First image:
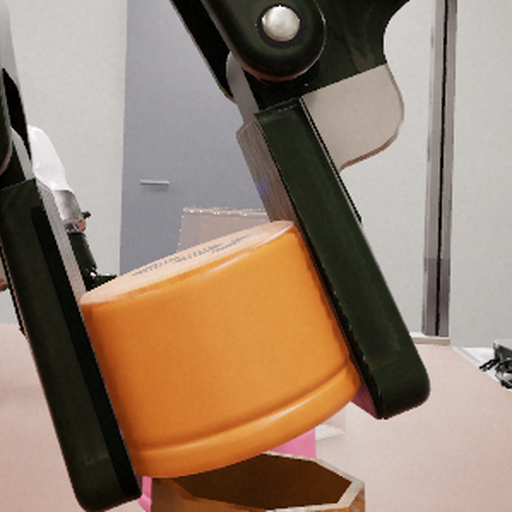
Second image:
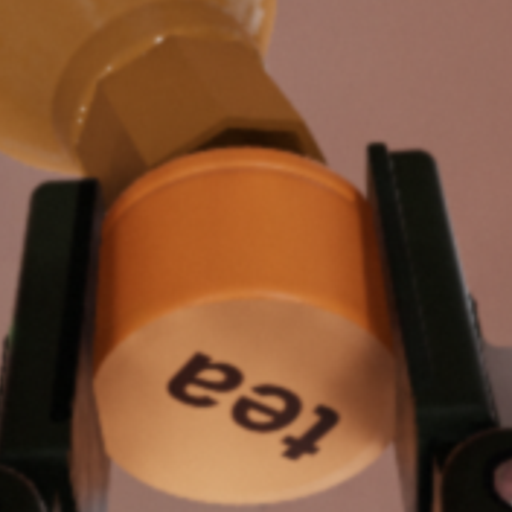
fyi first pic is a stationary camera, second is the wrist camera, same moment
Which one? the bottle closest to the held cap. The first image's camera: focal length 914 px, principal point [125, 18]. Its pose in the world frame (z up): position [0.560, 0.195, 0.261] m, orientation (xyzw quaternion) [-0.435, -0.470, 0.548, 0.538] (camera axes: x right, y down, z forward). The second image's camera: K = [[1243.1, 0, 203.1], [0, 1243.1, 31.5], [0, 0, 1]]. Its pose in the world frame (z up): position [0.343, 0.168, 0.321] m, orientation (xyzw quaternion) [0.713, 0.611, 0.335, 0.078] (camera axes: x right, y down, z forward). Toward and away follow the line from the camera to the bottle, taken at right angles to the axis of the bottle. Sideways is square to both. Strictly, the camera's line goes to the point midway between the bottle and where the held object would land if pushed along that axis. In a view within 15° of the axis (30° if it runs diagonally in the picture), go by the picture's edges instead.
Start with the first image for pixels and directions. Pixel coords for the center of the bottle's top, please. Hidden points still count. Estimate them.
[258, 477]
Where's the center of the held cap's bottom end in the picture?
[244, 422]
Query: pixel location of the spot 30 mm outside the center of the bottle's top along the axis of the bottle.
[259, 226]
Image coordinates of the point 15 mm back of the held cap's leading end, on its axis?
[201, 303]
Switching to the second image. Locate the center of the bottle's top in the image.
[230, 206]
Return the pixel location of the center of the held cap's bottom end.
[239, 251]
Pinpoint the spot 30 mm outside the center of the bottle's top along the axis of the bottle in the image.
[357, 407]
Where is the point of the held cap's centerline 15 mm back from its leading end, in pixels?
[244, 361]
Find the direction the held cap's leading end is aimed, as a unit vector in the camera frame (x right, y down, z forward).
[-0.01, -0.57, 0.82]
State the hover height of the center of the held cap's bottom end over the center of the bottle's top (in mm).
6.4 mm
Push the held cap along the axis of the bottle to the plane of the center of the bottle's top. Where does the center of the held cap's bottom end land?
[215, 214]
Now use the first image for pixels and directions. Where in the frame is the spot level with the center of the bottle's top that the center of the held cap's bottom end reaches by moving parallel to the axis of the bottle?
[244, 478]
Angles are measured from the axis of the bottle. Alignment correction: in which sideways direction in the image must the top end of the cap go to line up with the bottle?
Right
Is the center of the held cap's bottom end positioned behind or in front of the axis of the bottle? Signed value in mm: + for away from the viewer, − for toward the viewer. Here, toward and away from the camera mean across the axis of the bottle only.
-0.6
